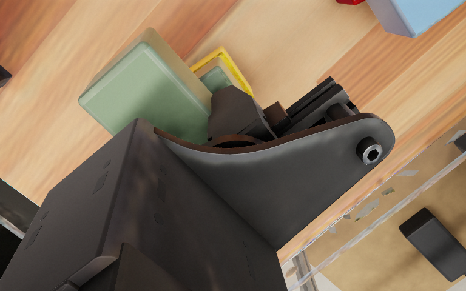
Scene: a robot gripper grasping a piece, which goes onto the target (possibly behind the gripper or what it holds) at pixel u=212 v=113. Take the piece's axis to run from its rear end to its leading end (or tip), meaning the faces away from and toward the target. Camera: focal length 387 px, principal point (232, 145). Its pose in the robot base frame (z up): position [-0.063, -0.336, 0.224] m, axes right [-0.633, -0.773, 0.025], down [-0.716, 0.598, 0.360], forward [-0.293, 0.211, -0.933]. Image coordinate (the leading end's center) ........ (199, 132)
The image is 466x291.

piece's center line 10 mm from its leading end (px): (200, 143)
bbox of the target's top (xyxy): [162, 64, 260, 158]
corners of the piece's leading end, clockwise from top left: (92, 77), (151, 24), (289, 179), (236, 216)
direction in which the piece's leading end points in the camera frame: [-0.09, -0.44, 0.89]
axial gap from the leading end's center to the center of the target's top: 8.1 mm
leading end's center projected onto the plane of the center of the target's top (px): (200, 126)
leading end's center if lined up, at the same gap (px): (211, 119)

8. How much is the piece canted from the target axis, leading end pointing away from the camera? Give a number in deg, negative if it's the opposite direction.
-5

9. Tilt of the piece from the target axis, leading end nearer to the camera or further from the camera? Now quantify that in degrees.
nearer, 5°

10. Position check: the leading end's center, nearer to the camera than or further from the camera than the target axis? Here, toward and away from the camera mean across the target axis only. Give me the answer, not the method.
further

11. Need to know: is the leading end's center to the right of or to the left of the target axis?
left

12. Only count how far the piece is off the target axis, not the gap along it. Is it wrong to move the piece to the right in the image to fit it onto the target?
No

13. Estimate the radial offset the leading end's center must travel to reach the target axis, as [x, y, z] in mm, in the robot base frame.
[1.4, -7.7, 0.0]

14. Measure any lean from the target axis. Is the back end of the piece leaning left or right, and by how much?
Right, 5°

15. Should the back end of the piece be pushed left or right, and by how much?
Left, 5°

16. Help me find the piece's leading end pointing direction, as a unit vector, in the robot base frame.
[0.11, -0.01, -0.99]
